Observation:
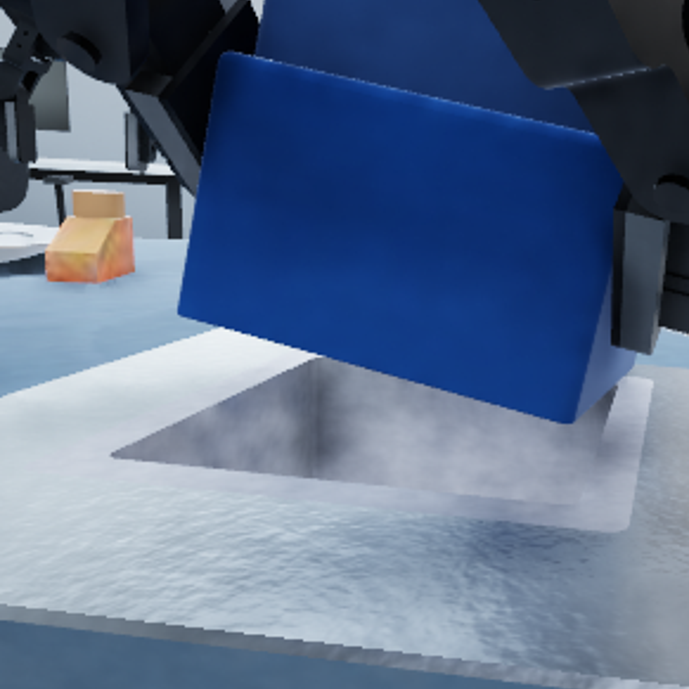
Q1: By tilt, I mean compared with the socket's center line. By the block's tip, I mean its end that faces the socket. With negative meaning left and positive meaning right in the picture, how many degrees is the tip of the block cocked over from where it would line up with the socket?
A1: -10°

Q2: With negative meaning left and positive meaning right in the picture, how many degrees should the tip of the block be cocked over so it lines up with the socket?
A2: 10°

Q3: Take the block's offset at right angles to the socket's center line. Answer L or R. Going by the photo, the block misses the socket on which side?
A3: R

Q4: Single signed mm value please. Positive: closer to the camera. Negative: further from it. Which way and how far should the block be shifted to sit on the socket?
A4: 12.5

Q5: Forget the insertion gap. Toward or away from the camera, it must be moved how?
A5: Toward the camera
